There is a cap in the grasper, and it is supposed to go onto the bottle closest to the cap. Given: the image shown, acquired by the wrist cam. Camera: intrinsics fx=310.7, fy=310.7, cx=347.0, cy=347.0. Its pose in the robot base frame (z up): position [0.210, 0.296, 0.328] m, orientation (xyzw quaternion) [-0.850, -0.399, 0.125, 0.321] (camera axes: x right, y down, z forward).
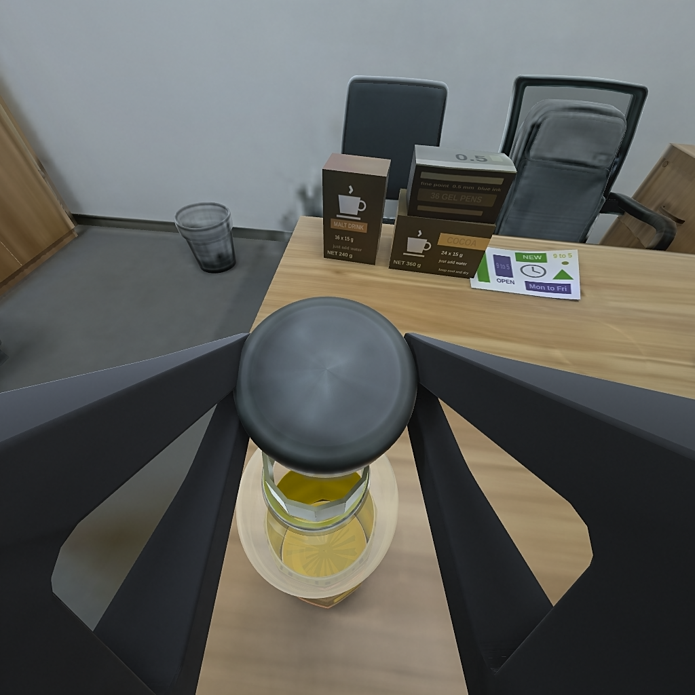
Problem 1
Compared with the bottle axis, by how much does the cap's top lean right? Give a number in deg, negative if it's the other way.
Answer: -1.1

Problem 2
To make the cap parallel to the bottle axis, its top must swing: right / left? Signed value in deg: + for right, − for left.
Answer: 1.1

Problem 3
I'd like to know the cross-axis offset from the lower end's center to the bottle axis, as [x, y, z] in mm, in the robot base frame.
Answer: [1.2, -5.4, 0.0]

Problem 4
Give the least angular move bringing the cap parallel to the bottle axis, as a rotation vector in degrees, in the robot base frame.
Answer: [-10, -12, 0]

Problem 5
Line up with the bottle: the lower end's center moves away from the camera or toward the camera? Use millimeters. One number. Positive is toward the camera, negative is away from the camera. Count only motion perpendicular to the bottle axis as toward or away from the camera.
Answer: 4.1

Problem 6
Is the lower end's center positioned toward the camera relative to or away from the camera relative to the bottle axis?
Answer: away

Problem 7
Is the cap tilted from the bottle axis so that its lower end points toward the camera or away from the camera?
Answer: away

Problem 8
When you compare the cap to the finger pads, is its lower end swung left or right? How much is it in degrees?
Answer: right, 0.7°

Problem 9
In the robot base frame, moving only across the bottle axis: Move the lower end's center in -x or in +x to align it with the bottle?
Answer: +x

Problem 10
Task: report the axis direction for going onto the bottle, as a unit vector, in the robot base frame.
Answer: [0.00, 0.00, -1.00]
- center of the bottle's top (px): [317, 451]
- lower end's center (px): [327, 393]
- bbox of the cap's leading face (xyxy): [248, 324, 404, 477]
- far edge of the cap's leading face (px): [323, 324]
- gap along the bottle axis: 28.8 mm
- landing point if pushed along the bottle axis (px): [327, 438]
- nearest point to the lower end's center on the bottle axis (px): [313, 407]
